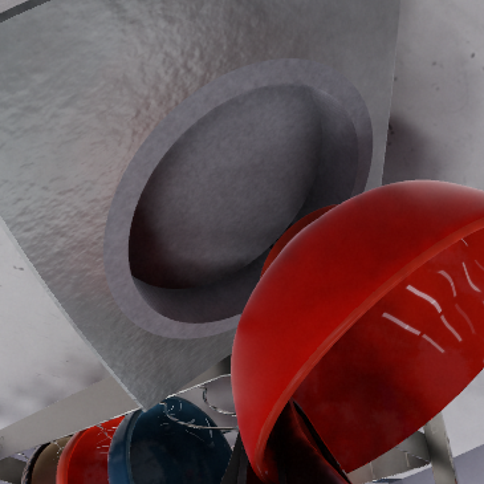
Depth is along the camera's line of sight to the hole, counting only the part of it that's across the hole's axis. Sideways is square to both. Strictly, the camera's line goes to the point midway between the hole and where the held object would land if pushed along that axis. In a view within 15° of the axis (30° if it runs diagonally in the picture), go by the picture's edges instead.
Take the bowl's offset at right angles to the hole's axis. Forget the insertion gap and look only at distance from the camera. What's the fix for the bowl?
Move it toward the camera.
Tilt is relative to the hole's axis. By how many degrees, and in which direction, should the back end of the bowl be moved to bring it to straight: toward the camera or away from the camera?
8°, away from the camera
